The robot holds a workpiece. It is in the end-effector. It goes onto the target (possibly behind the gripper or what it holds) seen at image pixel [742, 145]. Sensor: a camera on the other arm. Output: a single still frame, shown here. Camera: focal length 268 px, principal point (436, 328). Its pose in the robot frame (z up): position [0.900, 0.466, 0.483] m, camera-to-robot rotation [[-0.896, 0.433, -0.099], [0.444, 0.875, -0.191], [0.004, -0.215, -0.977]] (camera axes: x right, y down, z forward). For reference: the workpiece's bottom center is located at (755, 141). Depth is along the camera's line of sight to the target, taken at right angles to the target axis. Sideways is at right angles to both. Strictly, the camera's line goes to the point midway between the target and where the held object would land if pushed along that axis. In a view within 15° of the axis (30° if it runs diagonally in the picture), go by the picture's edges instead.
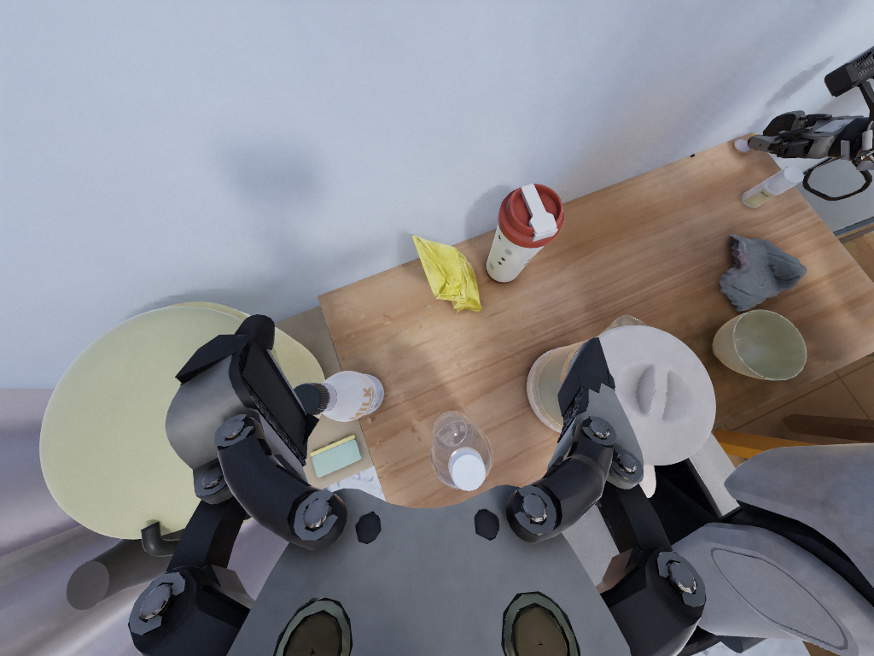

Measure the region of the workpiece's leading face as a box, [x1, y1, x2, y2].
[749, 132, 761, 150]

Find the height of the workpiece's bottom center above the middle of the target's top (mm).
19.9 mm

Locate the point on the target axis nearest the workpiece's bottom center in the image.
(753, 137)

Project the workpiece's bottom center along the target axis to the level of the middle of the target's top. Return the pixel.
(744, 149)

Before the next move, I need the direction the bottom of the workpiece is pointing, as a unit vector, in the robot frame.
[0.13, -0.25, -0.96]

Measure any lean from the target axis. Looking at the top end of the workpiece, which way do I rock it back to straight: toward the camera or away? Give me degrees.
Toward the camera, 5.0°

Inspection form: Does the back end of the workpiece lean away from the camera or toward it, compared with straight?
The back end leans 5.0° away from the camera.

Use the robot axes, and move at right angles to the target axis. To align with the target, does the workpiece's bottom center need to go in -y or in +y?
-y

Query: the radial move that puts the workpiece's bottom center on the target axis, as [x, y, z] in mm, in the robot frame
[-3.5, -11.0, 0.0]

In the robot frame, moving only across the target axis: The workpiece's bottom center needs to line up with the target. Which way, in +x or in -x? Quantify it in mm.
Can't tell exactly from this view: somewhere between 13.0 mm -x and 2.0 mm -x. A closer look or another angle would help.

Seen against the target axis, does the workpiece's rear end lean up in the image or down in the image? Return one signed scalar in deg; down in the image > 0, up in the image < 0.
15.9

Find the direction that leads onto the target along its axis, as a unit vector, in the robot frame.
[0.00, 0.00, -1.00]
